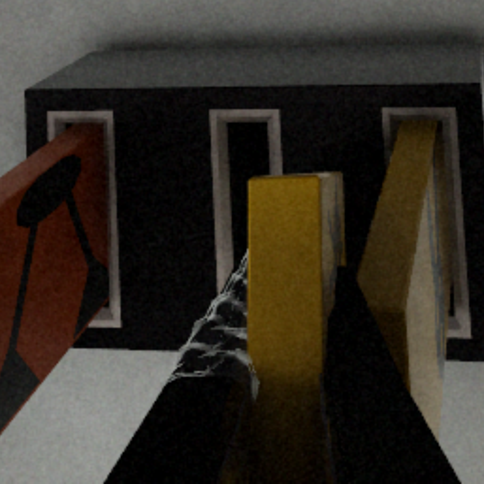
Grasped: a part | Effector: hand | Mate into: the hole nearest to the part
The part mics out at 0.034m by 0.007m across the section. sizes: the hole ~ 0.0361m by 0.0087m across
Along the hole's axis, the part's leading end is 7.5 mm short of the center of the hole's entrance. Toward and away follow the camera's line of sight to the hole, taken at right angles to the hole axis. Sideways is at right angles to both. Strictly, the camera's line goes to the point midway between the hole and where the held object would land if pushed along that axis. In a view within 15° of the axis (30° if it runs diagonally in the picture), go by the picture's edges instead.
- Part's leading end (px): (326, 275)
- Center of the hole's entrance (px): (249, 219)
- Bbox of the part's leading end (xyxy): [305, 171, 349, 388]
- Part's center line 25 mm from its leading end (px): (320, 292)
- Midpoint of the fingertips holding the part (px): (299, 316)
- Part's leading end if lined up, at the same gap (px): (238, 237)
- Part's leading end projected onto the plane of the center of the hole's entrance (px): (333, 256)
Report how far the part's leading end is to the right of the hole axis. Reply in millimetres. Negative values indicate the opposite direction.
17
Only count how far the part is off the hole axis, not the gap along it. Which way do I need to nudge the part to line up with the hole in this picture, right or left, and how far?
Left, 17 mm
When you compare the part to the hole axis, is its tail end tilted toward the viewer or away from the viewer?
Toward
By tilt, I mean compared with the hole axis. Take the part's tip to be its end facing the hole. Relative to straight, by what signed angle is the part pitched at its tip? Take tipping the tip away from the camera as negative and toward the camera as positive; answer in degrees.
-22°
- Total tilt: 22 degrees
